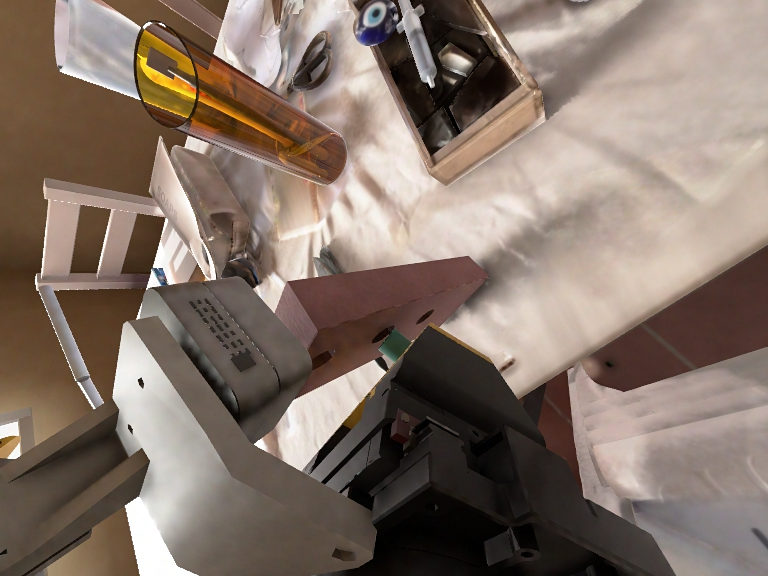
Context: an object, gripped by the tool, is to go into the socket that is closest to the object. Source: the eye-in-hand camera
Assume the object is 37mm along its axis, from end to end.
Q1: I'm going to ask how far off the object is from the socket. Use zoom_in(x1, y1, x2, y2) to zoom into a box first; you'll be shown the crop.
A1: zoom_in(340, 290, 440, 390)
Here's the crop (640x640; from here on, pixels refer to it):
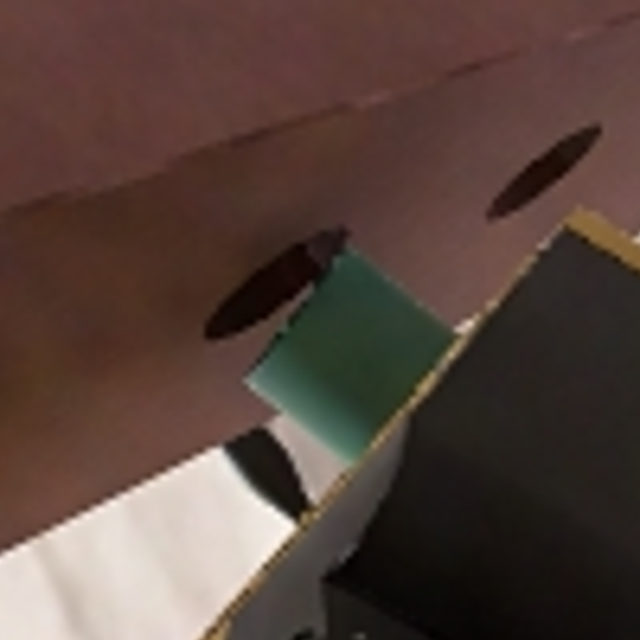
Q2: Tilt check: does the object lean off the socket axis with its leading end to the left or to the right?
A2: left
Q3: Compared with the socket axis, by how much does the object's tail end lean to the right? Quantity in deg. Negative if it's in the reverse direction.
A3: 15
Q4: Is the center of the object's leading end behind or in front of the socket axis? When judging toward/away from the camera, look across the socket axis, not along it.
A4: in front
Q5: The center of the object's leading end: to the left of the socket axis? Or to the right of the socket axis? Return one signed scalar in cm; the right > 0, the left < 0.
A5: -0.01
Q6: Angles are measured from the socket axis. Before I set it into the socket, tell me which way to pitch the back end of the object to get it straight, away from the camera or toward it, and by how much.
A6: Toward the camera by 14°
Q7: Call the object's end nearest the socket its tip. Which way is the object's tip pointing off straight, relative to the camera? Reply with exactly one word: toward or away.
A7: toward
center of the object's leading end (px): [295, 310]
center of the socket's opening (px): [277, 284]
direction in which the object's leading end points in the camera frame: [-0.78, -0.61, 0.11]
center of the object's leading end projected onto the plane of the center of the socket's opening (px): [258, 260]
